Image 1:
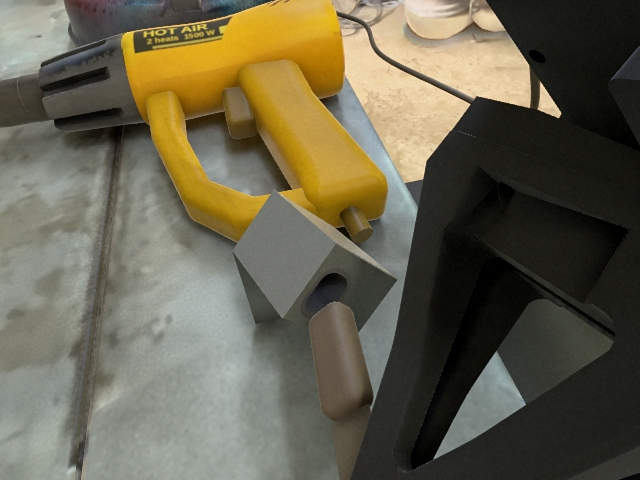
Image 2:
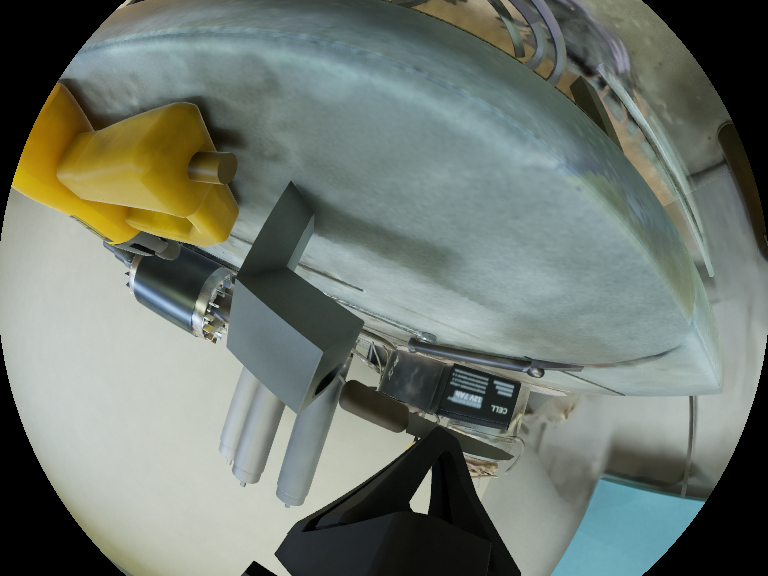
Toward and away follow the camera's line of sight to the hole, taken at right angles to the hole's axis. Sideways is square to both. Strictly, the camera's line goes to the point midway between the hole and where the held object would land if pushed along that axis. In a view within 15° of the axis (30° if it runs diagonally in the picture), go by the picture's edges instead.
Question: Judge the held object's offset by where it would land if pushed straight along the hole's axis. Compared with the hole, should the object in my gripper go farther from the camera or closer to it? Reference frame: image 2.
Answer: It should go closer to the camera.
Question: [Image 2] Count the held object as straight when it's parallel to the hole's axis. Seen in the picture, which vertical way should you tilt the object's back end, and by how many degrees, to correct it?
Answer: Down, 9°
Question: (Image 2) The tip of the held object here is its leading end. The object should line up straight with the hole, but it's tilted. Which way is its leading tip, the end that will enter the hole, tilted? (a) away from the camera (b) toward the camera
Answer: b
